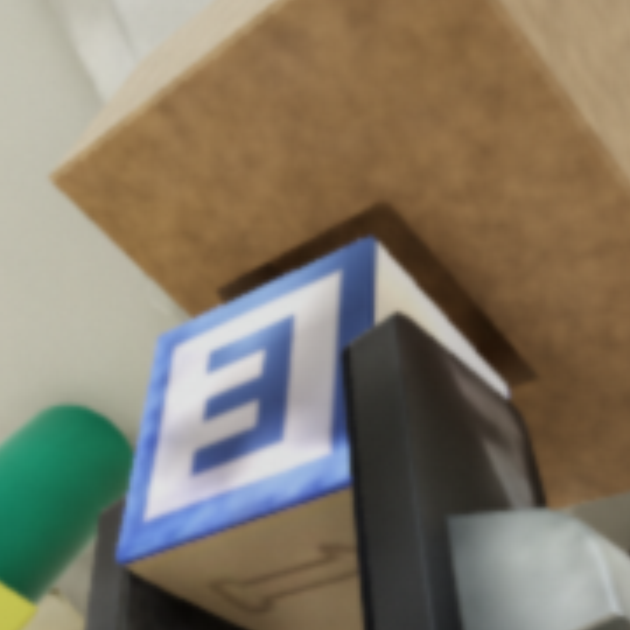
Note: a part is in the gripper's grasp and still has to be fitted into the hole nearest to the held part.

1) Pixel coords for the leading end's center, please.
[335, 360]
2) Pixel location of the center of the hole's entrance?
[372, 333]
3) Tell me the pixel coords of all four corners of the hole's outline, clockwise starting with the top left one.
[213, 291], [385, 198], [540, 378], [361, 439]
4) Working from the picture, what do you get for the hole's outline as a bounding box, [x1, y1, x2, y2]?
[213, 198, 540, 439]
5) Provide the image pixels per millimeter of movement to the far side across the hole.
5.3
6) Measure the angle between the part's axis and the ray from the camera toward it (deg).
50
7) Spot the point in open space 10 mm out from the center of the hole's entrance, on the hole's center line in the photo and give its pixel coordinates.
[348, 388]
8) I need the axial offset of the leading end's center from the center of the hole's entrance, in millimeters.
12.6
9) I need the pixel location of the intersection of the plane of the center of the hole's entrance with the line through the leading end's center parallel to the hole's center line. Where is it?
[367, 290]
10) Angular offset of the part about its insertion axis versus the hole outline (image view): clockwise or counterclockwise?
clockwise
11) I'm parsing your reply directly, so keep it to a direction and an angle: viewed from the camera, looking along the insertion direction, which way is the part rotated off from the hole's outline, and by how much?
clockwise 8°
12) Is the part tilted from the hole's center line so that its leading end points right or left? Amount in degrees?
16 deg left
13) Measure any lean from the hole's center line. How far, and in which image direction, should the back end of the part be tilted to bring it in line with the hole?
16° to the left
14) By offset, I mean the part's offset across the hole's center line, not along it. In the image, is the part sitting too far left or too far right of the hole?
Left
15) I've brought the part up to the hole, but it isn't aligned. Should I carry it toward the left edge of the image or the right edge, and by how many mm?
The right edge, 2.8 mm
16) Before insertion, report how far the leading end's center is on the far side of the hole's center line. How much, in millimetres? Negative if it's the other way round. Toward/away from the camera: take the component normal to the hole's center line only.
-6.9
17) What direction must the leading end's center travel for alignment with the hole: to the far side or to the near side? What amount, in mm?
6.9 mm to the far side
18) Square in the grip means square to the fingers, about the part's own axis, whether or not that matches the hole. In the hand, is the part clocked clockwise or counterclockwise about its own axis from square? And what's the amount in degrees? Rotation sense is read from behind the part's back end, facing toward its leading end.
7 deg clockwise
